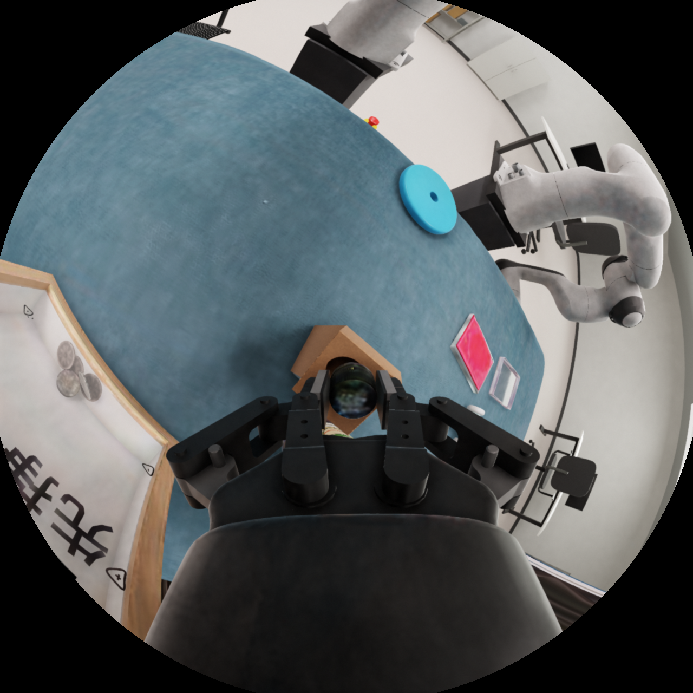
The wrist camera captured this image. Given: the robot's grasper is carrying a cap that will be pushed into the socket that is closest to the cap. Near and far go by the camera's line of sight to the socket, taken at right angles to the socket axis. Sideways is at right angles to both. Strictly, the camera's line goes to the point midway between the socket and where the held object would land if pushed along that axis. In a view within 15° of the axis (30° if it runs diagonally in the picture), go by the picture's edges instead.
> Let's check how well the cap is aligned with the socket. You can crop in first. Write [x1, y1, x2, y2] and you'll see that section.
[290, 310, 400, 420]
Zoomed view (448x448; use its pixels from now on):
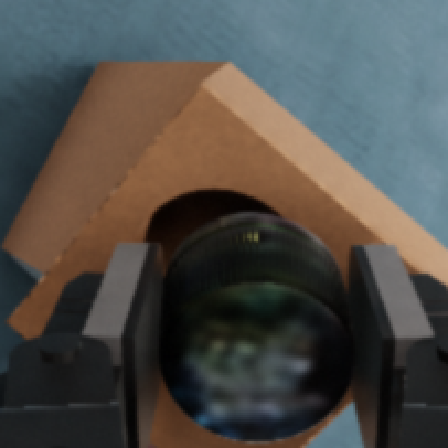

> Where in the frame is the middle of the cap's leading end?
x=253, y=292

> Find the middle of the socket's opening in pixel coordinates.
x=219, y=286

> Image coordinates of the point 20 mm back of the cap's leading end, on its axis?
x=257, y=367

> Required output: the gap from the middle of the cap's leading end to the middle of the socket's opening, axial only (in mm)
7 mm

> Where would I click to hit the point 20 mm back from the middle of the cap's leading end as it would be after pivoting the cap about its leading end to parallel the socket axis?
x=232, y=340

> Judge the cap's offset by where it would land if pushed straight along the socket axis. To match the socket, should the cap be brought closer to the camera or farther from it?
Farther

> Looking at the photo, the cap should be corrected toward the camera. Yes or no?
No

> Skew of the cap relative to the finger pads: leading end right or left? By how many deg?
left, 2°

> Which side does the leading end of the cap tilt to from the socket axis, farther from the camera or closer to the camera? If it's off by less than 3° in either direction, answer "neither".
closer

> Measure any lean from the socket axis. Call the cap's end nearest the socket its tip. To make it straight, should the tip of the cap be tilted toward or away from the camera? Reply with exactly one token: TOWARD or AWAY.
AWAY

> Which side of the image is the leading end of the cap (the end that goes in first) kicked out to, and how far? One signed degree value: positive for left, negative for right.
14°

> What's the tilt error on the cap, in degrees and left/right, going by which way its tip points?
14° left

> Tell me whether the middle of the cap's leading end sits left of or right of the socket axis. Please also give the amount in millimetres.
right, 6 mm

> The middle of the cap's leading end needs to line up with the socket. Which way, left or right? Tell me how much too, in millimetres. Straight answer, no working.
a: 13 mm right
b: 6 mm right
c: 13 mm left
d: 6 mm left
d

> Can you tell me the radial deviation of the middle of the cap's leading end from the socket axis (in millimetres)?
7 mm
